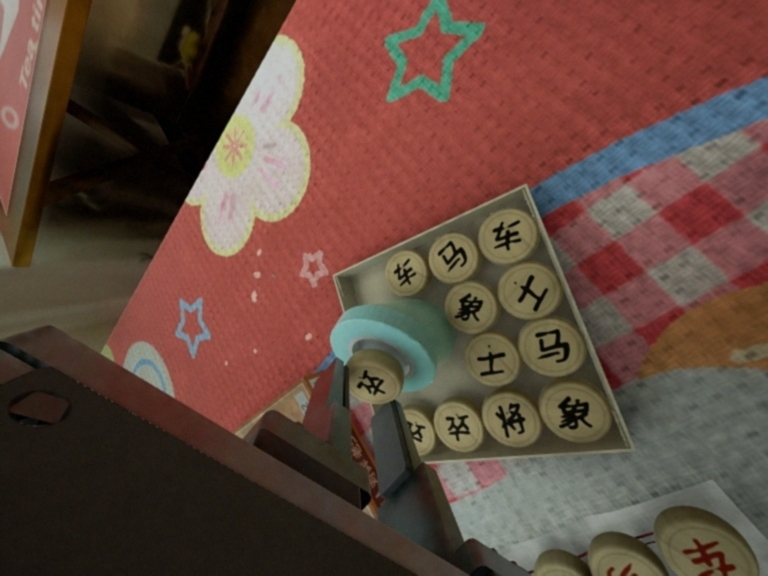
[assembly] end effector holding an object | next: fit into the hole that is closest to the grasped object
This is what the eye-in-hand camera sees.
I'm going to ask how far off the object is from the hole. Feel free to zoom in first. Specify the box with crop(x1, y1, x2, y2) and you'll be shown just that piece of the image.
crop(320, 300, 430, 410)
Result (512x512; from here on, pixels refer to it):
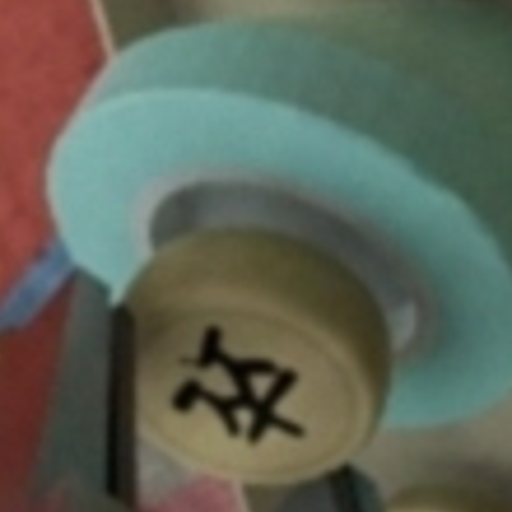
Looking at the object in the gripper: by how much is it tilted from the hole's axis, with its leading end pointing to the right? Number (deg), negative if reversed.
-6
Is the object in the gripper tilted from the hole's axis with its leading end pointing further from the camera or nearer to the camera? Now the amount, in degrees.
14° further
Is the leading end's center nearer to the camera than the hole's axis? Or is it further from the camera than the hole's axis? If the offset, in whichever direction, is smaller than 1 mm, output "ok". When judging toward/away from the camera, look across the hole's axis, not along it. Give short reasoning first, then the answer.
Leading end at (261, 315), hole at (279, 277)
Gap along the axis ≈ 5.2 mm
Pushed straight in, it lands at (279, 275)
Its miss has a component of 1.7 px nearer to the camera
Scale that way ≈ 4.94 px/mm
Offset = 1.7 / 4.94 = 0.3 mm
Answer: ok
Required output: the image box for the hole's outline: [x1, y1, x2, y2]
[149, 181, 415, 364]
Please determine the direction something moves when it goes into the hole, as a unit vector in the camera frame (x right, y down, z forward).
[0.34, -0.64, 0.69]
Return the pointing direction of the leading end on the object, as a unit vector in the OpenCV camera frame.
[0.17, -0.50, 0.85]
